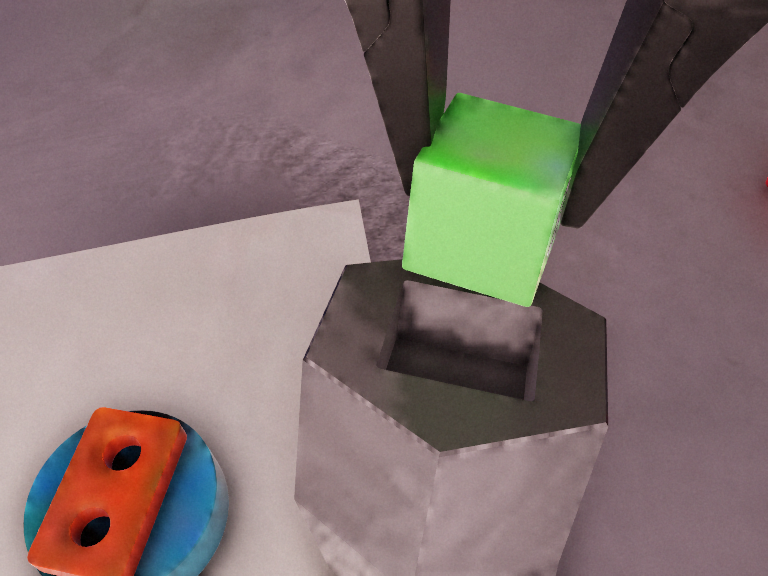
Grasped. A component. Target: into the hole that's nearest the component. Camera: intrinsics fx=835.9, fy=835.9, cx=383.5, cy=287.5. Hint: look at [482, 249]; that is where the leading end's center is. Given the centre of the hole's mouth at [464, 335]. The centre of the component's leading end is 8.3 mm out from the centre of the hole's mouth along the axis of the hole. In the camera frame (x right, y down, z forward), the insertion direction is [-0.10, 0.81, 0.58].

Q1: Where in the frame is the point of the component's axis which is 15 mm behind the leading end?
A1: [493, 192]
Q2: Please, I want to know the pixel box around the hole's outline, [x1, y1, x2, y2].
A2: [374, 279, 543, 402]
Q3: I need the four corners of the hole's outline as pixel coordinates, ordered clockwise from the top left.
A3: [404, 279], [543, 308], [534, 402], [374, 367]
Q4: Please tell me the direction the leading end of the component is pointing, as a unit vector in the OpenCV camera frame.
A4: [-0.07, 0.72, 0.69]
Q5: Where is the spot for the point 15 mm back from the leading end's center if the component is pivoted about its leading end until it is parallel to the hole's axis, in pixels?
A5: [495, 187]
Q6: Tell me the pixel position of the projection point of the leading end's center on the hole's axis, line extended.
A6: [471, 302]
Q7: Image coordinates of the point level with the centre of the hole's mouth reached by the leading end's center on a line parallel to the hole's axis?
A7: [475, 281]
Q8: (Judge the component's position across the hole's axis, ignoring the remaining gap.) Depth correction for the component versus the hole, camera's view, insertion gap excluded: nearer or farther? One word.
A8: nearer
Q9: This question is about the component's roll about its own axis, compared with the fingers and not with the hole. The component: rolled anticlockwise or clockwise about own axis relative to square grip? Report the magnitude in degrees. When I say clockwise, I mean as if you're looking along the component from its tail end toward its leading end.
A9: 8° clockwise
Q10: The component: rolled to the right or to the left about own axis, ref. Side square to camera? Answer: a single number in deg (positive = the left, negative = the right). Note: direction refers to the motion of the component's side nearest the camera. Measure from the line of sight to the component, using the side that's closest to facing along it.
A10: 8
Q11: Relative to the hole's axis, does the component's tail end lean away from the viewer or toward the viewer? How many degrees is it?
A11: 8° toward
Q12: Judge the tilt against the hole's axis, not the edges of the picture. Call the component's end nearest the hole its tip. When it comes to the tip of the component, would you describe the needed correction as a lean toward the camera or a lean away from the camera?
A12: Toward
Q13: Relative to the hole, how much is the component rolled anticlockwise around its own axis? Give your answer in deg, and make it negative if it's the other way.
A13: -8
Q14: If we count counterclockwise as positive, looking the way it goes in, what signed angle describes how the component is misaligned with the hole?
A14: -8°
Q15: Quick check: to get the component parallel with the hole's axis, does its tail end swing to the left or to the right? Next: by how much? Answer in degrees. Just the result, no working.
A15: 0°
